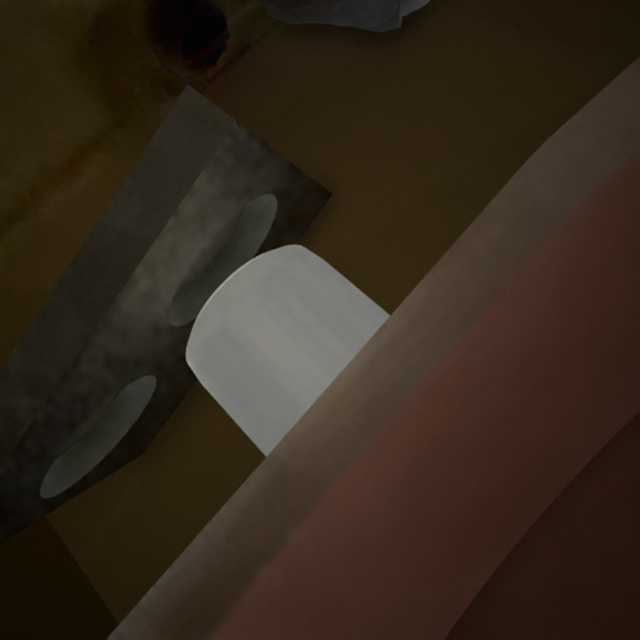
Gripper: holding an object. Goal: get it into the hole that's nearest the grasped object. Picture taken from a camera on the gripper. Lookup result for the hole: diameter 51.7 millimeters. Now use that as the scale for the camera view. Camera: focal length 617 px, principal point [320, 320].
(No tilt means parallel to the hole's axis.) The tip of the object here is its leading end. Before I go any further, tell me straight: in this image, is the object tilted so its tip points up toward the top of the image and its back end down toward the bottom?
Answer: Yes
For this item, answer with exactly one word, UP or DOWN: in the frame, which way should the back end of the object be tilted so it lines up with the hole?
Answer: UP
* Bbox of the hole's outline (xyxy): [168, 194, 277, 326]
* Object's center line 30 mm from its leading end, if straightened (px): [323, 365]
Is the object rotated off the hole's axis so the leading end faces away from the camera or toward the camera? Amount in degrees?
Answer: Away, 12°
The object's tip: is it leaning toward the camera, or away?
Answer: away
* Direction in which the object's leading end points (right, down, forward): [-0.70, -0.65, 0.30]
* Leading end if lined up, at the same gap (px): [262, 291]
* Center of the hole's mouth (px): [225, 261]
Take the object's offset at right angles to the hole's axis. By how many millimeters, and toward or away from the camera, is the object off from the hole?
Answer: 10 mm toward the camera.
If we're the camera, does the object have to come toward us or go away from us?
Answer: away from us
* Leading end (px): [244, 303]
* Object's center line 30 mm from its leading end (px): [314, 371]
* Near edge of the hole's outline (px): [206, 244]
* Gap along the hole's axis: 15 mm
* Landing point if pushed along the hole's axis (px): [205, 271]
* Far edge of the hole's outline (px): [240, 275]
